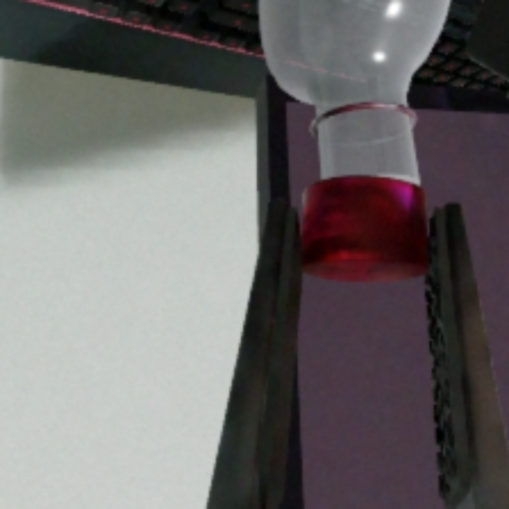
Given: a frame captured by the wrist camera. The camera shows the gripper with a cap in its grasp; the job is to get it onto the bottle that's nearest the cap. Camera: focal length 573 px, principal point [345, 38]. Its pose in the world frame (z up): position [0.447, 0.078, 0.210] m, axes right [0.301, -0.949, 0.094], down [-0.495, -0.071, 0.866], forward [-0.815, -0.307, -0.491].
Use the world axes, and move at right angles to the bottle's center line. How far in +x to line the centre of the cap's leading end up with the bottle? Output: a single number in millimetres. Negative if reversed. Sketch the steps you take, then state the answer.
Move right ≈ 2.0 mm, along [0.36, -0.93, 0.00]
Move away from the camera ≈ 5.3 mm, along [-0.93, -0.36, 0.00]
x: 2.0 × 0.36 + 5.3 × -0.93 = -4.2 mm
Answer: -4.2

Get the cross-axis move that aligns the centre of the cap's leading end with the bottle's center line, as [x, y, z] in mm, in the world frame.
[-4.2, -3.8, 0.0]

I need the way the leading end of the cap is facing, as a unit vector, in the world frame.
[0.00, -0.11, -0.99]

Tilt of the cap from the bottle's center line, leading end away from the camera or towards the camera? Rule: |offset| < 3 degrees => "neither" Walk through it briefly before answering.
If it were straight, the cap would be seen about 76° from end-on
It's seen about 74° from end-on
Its tail end leans 76 - 74 = 2° towards the camera, so its leading end points away from the camera
Answer: neither

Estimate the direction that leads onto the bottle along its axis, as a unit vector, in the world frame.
[0.00, 0.00, -1.00]
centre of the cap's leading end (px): [363, 194]
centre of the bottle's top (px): [371, 188]
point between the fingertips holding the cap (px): [364, 231]
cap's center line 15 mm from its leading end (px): [364, 259]
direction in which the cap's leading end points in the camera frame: [0.01, -0.85, 0.52]
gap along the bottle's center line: 2.6 mm
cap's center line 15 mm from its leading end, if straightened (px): [371, 259]
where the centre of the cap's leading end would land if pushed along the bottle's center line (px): [362, 184]
